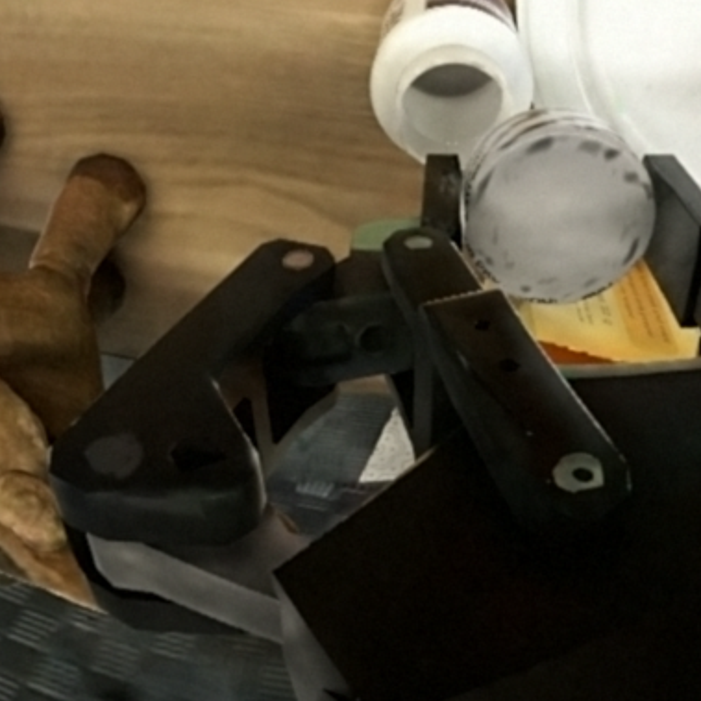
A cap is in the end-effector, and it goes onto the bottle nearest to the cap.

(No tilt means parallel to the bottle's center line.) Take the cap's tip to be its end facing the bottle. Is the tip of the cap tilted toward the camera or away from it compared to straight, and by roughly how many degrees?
Away from the camera, 5°
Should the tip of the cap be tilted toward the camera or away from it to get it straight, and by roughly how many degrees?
Toward the camera, 5°
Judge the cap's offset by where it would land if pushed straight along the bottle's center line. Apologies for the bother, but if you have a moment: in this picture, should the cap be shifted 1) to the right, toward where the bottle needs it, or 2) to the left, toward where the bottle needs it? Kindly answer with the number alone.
2
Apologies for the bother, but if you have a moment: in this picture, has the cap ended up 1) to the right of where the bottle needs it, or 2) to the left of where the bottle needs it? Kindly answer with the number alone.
1
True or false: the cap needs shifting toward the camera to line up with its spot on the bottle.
True
